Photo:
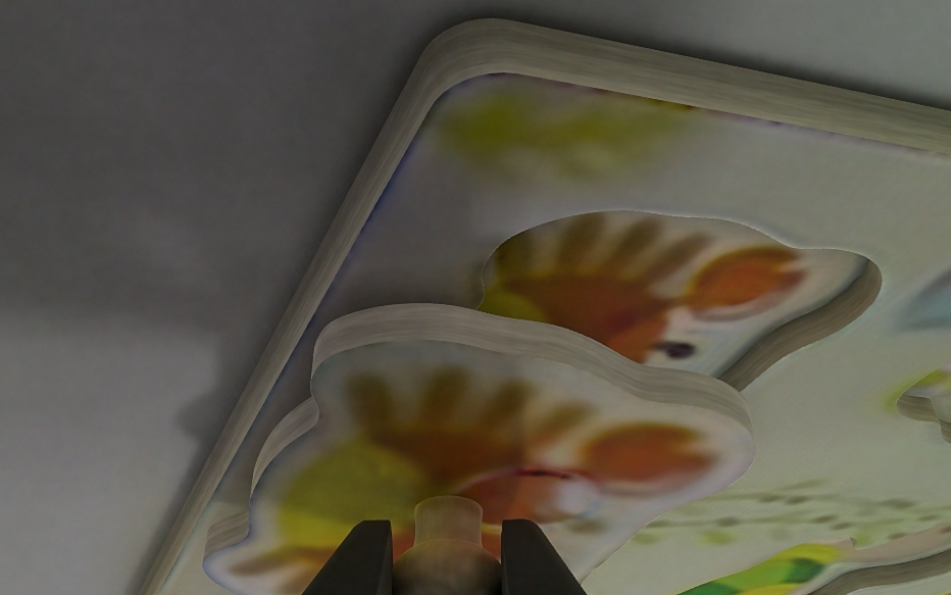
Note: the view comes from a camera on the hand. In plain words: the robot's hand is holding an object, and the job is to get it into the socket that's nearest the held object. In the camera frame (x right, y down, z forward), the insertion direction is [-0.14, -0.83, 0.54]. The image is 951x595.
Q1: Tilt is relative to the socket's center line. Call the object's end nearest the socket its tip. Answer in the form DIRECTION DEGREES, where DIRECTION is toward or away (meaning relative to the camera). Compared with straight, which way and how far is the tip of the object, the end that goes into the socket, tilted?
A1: away 6.2

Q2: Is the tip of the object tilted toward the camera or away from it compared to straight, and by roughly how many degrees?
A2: Away from the camera, 6.2°

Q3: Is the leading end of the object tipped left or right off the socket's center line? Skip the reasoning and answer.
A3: right

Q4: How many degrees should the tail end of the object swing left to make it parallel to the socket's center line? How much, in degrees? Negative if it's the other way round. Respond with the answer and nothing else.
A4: -7.4
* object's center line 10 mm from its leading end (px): (460, 577)
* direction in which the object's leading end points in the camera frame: [-0.01, -0.78, 0.62]
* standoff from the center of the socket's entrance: 9.7 mm
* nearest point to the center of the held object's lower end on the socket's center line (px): (615, 464)
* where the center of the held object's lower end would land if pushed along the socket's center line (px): (450, 402)
